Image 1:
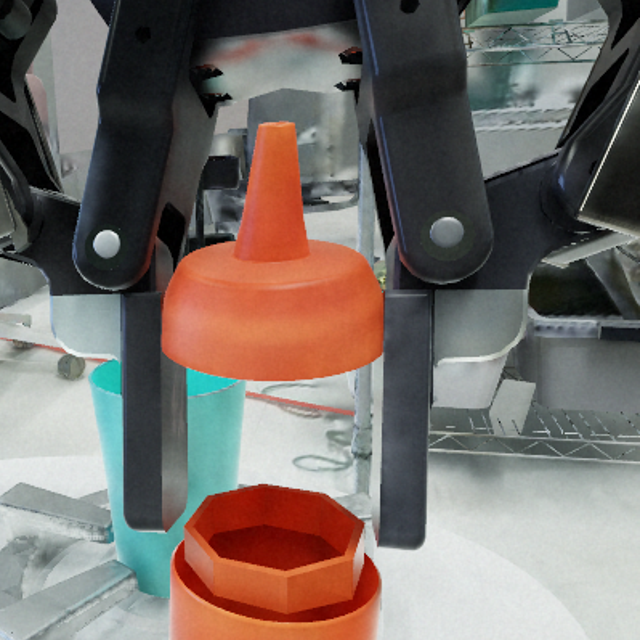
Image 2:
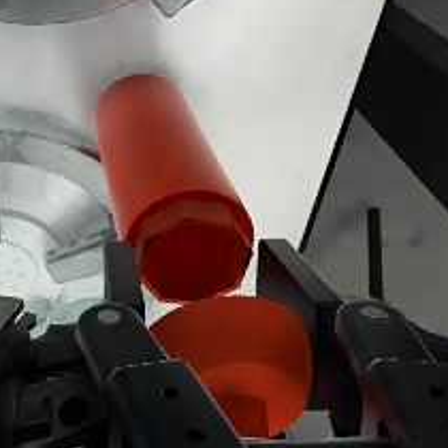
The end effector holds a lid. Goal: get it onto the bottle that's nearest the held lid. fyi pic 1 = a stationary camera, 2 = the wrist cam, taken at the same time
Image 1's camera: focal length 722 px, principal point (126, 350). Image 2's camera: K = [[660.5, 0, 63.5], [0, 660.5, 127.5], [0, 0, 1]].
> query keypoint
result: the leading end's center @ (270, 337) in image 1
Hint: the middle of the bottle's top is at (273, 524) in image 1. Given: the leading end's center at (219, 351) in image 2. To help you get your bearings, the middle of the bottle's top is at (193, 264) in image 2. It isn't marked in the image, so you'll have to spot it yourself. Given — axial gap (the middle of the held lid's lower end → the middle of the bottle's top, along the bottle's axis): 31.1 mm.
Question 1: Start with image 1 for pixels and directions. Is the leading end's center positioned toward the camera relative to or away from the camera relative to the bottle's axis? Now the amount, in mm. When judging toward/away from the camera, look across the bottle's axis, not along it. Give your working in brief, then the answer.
Image 1: leading end at (270, 337), bottle at (273, 524)
Image 2: leading end at (219, 351), bottle at (193, 264)
Let g be the gap along the axis, d the offset away from image 1's camera, and s the offset to the right in image 1
s ≈ -0.5 mm
In image 1 it looks 28.7 mm out along the axis: 0.87 g + 0.5 d = 28.7
In image 2 it looks 18.2 mm out along the axis: 0.67 g - 0.73 d + 0.16 s = 18.2
Solving: g = 31.0 mm, d = 3.4 mm
Answer: 3.4 mm away

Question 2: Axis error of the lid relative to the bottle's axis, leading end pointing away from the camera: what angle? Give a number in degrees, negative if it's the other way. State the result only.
6

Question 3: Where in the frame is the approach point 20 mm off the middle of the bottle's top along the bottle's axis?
(273, 411)

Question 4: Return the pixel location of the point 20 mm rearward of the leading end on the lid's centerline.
(268, 211)

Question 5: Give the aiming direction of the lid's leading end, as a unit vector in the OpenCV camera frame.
[0.09, 0.92, 0.38]

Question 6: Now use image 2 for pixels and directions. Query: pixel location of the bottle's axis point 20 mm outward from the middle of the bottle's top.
(210, 323)

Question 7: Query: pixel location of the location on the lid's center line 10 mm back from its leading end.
(230, 395)

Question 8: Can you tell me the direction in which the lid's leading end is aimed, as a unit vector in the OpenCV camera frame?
[-0.01, -0.57, 0.82]

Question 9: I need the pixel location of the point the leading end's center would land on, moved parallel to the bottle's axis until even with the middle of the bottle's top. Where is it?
(191, 253)

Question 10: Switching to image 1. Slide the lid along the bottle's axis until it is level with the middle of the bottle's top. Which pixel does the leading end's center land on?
(270, 513)
